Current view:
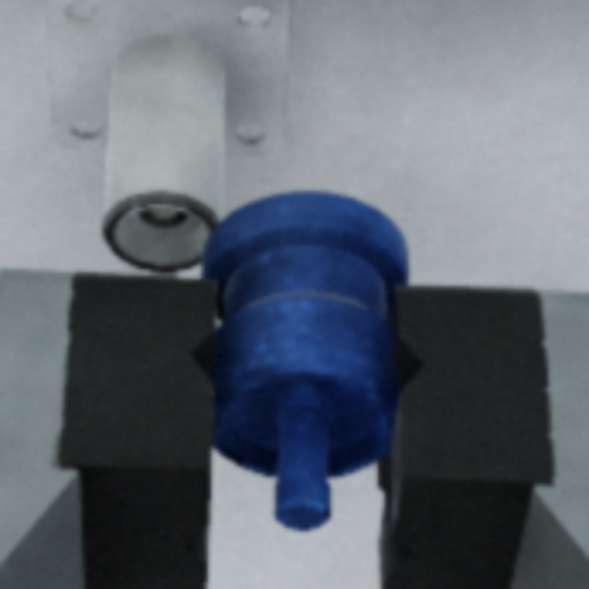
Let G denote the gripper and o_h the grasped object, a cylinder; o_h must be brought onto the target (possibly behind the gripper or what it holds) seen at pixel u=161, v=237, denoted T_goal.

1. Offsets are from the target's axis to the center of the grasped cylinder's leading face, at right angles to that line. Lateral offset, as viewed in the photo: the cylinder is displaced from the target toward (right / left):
Right
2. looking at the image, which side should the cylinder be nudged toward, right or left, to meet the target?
left
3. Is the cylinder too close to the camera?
No.
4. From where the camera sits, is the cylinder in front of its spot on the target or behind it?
behind
